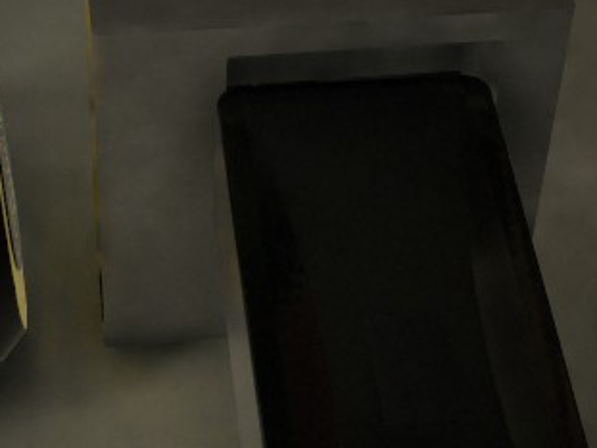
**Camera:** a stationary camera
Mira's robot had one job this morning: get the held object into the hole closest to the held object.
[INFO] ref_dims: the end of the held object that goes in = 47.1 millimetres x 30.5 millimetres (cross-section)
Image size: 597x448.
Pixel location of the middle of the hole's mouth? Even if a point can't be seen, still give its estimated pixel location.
[361, 113]
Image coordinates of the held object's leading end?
[345, 141]
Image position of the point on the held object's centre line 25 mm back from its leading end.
[366, 248]
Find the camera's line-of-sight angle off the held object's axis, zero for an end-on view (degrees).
46
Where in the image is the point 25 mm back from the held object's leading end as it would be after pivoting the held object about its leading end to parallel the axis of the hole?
[368, 250]
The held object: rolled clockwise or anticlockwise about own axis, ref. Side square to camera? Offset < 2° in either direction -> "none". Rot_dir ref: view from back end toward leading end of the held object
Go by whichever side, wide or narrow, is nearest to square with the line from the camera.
clockwise
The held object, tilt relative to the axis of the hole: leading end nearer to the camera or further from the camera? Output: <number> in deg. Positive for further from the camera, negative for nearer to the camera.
1
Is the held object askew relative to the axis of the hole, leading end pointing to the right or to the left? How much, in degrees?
0°
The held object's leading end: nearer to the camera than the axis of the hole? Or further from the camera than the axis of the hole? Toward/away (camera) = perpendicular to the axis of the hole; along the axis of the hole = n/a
further
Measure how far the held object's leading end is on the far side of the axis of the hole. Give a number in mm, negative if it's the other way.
4
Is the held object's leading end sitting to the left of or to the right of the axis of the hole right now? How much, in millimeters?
4 mm left
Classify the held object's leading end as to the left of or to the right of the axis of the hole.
left
